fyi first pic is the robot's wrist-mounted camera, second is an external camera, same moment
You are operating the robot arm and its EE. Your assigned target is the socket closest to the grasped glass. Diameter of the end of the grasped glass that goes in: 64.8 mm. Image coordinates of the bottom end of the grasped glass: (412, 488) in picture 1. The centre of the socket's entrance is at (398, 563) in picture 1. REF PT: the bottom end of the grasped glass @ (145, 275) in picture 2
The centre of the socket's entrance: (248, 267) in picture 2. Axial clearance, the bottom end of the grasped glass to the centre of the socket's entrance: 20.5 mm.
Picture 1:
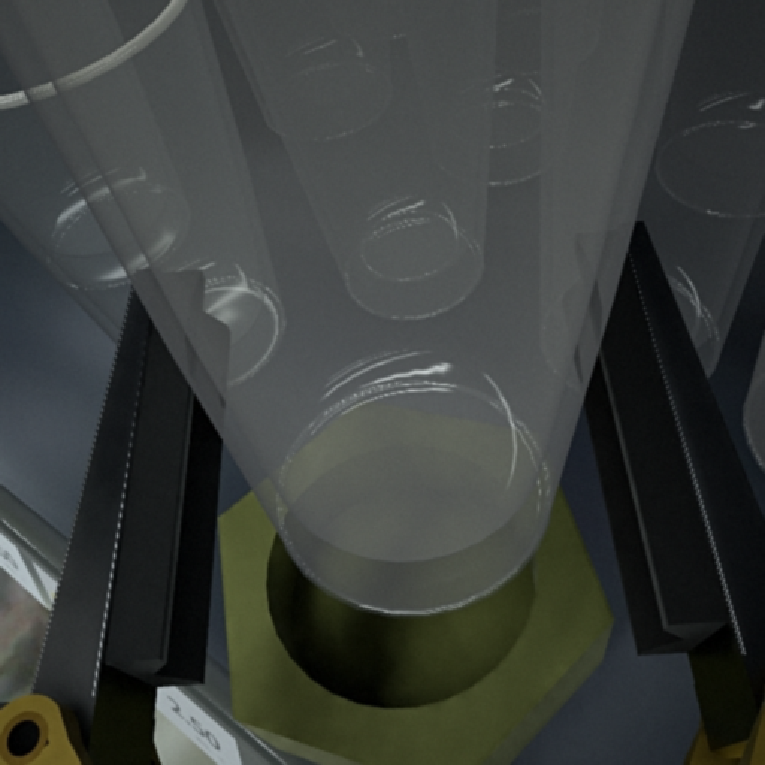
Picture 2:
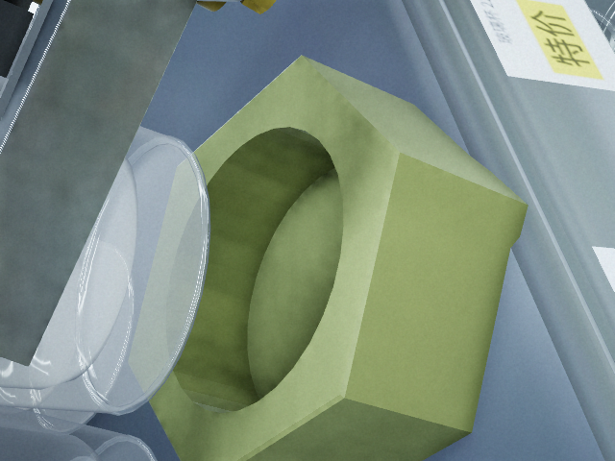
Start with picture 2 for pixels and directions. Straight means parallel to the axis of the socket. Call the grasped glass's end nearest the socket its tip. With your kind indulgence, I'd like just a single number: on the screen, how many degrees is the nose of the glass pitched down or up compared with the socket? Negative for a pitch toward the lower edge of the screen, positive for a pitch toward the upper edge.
+4.5°
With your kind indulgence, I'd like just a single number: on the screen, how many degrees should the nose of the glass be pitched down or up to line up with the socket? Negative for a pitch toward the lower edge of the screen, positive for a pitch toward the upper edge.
-4.5°
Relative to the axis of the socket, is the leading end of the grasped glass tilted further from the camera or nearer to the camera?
nearer
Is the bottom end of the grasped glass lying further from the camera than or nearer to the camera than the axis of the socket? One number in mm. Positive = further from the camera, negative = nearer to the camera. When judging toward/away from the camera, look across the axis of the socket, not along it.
7
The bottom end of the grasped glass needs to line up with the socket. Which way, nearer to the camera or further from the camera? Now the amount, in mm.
7 mm nearer
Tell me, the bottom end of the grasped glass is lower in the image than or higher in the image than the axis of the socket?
lower
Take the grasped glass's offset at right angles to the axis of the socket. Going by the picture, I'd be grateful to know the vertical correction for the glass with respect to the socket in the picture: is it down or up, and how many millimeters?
Up, 9 mm
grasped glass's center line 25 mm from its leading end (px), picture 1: (403, 421)
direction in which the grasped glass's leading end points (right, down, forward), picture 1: [0.10, 0.65, 0.76]
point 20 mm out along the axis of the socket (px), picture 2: (174, 243)
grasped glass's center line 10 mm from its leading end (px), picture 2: (104, 266)
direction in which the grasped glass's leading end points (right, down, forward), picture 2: [0.83, 0.21, 0.51]
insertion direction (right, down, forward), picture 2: [0.78, 0.27, 0.56]
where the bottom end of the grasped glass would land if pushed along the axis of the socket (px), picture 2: (221, 298)
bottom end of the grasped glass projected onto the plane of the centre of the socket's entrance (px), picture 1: (422, 526)
